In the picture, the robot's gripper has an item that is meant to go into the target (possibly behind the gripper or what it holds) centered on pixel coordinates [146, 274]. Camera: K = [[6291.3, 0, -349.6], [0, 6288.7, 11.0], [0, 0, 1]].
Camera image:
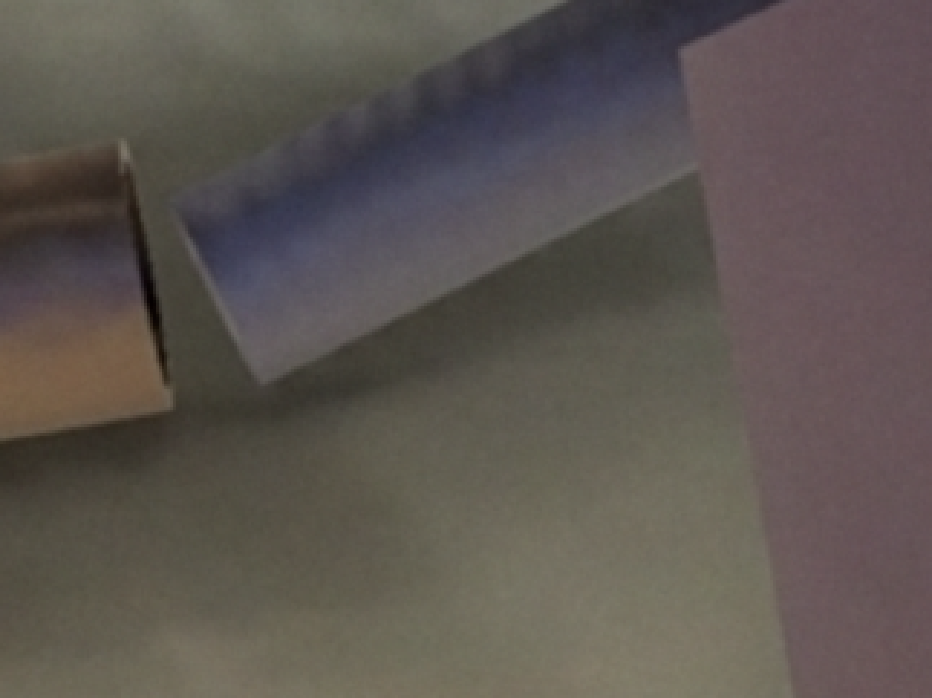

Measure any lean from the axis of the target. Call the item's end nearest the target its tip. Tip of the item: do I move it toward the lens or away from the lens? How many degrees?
Away from the lens, 5°

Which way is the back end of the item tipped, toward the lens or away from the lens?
Away from the lens

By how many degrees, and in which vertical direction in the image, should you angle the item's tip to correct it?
16° up

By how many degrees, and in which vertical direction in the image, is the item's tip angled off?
16° down

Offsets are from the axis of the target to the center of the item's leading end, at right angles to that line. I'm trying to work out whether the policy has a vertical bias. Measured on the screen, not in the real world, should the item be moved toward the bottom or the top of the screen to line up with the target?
Top

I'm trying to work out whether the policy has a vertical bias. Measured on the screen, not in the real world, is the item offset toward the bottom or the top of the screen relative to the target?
Bottom

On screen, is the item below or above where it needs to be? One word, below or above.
below
